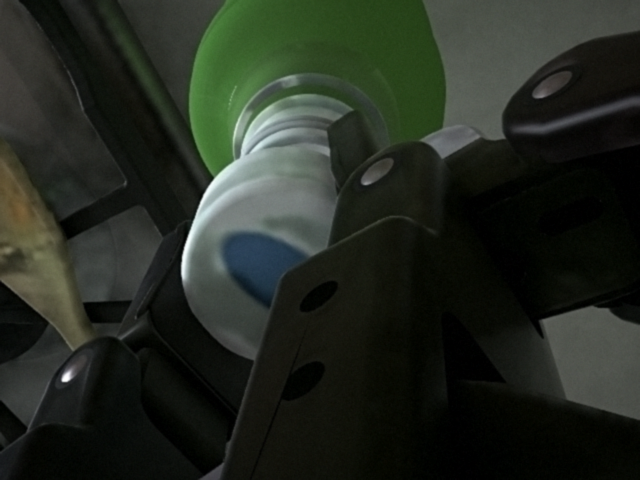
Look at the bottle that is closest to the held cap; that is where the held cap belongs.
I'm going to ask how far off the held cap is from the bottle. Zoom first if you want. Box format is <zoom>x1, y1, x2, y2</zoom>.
<zoom>120, 40, 430, 350</zoom>
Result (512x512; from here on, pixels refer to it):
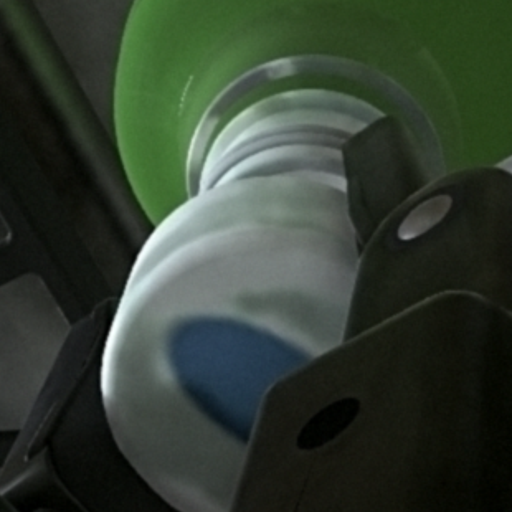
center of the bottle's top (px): (304, 264)
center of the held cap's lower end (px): (276, 321)
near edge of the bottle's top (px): (319, 155)
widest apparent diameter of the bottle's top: 230 px
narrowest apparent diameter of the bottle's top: 208 px
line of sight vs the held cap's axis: 22°
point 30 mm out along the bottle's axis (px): (288, 404)
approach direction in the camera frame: [0.03, -0.47, 0.88]
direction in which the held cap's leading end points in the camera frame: [-0.01, -0.39, 0.92]
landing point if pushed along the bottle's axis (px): (286, 253)
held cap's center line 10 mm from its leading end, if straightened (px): (268, 372)

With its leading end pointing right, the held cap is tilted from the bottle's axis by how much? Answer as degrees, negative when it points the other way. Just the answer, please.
-2

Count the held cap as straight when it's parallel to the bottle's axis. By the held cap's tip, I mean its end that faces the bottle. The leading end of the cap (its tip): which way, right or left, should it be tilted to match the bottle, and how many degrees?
Right, 2°

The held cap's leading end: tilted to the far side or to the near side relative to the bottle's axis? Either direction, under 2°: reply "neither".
far side

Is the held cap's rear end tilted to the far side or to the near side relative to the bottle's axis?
near side

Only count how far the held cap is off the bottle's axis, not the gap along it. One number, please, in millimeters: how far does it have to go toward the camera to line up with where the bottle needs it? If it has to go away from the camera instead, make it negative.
-1.1 mm

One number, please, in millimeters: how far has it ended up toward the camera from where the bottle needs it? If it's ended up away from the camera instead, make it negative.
+1.1 mm
